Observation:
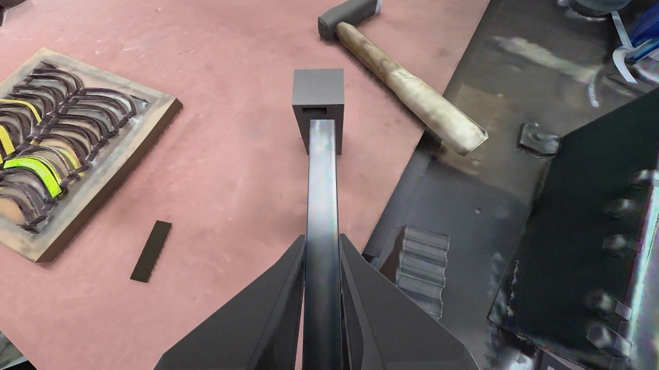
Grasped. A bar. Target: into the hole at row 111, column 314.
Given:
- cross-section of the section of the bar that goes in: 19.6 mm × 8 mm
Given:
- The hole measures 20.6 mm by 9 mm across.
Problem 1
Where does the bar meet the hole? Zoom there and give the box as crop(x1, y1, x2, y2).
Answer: crop(240, 70, 390, 220)
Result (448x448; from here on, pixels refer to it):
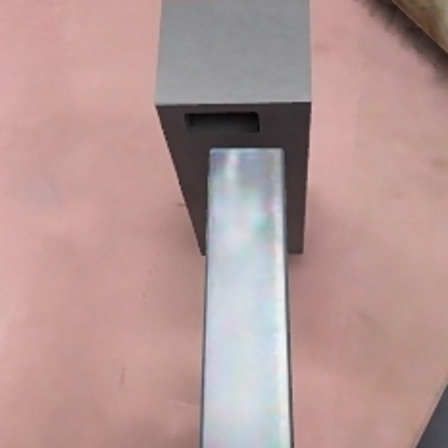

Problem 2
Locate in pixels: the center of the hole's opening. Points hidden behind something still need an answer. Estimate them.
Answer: [222, 123]

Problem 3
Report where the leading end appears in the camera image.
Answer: [247, 156]

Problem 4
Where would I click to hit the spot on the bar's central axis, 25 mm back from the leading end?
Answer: [247, 235]

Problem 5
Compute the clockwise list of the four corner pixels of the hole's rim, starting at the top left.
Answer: [183, 113], [258, 111], [259, 133], [188, 134]

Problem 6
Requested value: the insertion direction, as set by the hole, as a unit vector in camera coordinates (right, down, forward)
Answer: [0.00, -0.95, 0.31]

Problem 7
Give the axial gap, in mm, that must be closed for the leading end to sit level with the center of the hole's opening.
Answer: 14 mm

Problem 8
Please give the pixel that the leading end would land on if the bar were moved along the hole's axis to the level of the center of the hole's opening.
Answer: [247, 113]

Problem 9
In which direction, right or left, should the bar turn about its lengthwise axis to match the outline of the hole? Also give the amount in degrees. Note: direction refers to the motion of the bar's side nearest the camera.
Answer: left, 2.3°

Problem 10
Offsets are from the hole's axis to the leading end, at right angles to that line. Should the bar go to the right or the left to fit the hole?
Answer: It should go to the left.

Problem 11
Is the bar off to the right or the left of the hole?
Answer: It's off to the right.

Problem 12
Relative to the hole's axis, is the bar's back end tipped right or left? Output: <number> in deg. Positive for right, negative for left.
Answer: +0.5

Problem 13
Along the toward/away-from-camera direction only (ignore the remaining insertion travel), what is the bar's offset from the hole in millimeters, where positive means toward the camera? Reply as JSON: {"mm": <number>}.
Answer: {"mm": 4}

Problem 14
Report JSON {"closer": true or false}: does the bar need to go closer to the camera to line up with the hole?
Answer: {"closer": false}

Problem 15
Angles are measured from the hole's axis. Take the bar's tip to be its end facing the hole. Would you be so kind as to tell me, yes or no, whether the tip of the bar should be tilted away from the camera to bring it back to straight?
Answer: No

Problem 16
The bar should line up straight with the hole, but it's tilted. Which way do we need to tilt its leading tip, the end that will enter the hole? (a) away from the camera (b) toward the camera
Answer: b

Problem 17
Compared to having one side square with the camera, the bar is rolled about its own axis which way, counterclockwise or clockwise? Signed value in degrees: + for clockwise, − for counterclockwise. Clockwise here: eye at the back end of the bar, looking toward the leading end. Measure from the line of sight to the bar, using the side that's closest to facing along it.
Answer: -1.5
